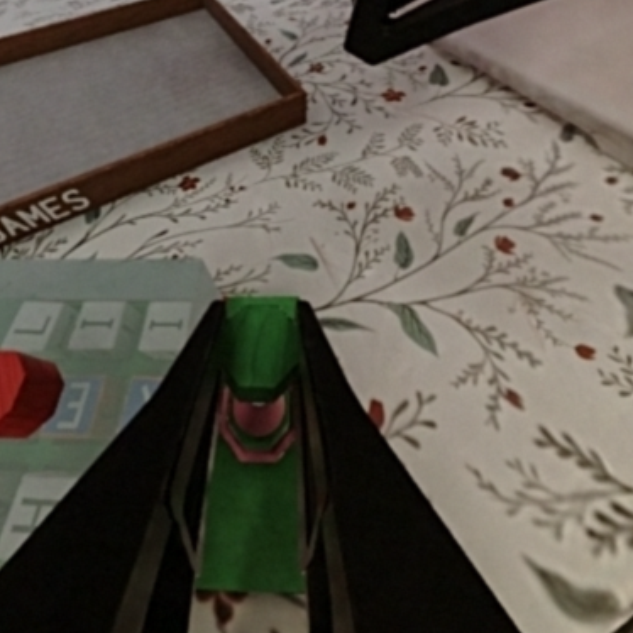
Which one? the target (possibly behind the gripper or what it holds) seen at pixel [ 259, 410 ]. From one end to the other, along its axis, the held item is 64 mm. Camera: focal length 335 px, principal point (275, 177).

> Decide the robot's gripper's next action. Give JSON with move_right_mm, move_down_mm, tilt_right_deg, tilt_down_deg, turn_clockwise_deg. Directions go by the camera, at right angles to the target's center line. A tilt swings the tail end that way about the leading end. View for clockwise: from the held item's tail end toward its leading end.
{"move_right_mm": -0.4, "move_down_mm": -1.9, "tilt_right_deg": -5, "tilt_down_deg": 11, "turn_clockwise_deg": 0}
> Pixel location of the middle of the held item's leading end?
(259, 415)
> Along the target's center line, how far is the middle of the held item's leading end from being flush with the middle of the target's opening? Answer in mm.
Hard to tell from nearly end-on: roughly 0 to 10 mm. A side view would help.
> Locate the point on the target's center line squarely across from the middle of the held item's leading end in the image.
(258, 409)
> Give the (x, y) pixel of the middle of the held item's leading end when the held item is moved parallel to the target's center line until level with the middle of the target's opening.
(260, 416)
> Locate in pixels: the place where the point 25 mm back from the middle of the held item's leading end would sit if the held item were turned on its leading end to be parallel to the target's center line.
(251, 410)
